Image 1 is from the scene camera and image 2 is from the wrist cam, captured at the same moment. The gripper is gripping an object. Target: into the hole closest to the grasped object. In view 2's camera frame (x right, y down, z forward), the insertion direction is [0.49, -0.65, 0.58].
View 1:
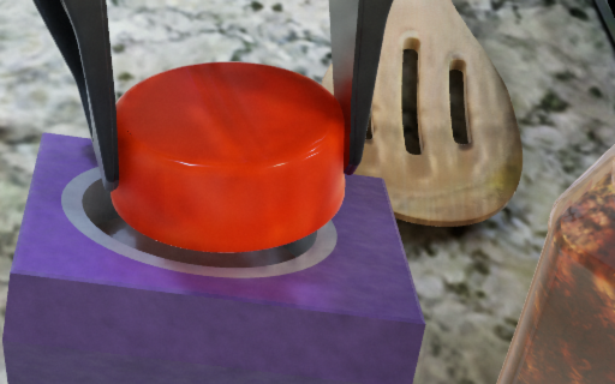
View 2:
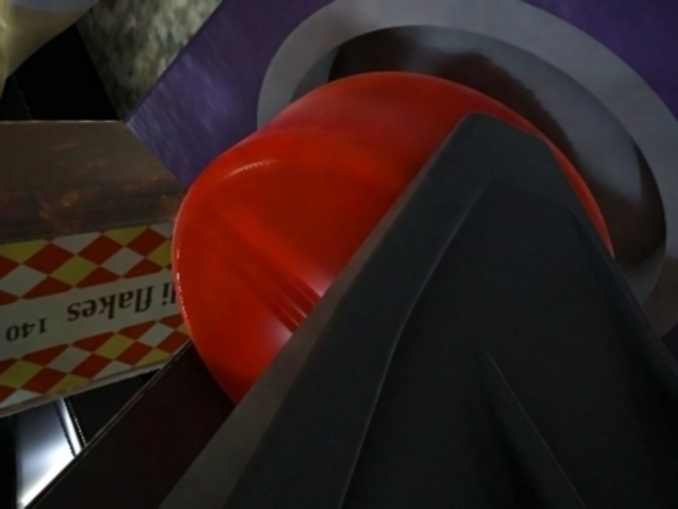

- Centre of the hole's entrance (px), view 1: x=200, y=214
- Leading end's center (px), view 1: x=228, y=190
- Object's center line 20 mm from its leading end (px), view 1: x=227, y=118
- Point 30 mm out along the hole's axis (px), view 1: x=219, y=100
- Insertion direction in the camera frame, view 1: [-0.17, 0.91, 0.38]
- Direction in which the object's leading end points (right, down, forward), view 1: [-0.01, 0.86, 0.51]
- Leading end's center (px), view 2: x=410, y=261
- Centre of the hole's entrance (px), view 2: x=449, y=214
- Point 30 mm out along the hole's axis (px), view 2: x=352, y=367
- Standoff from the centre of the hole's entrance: 6.6 mm
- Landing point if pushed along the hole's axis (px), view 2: x=428, y=233
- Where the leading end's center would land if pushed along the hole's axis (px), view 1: x=224, y=214
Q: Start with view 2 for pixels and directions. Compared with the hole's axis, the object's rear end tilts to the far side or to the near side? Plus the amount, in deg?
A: Near side, 12 deg
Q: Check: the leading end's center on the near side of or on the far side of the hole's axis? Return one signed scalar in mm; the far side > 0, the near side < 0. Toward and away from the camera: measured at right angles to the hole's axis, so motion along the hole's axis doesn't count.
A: 6.0
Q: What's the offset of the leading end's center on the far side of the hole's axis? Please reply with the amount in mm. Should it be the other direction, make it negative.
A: 6.0
